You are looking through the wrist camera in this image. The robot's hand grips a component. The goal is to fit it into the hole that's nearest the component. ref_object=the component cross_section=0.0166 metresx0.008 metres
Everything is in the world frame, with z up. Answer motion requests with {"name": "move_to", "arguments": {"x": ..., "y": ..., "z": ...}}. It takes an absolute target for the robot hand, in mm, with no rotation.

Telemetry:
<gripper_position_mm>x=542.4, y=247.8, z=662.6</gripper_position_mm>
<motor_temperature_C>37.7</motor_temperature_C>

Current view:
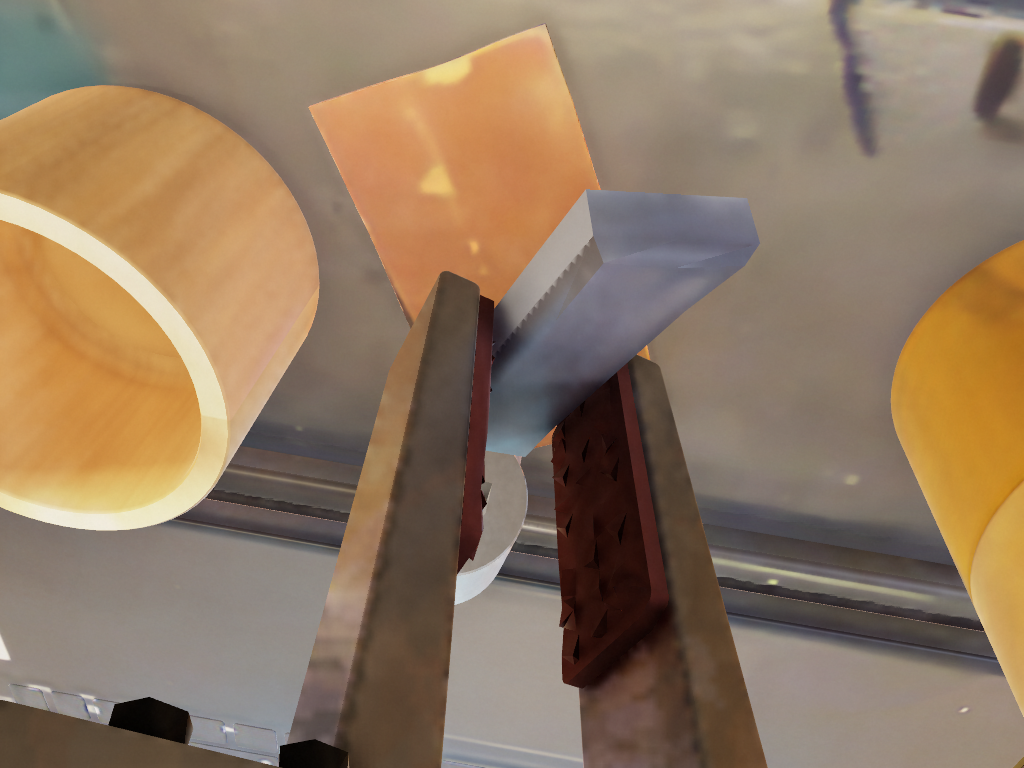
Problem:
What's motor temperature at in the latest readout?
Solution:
37.7 C
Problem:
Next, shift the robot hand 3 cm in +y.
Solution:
{"name": "move_to", "arguments": {"x": 542.4, "y": 277.8, "z": 662.6}}
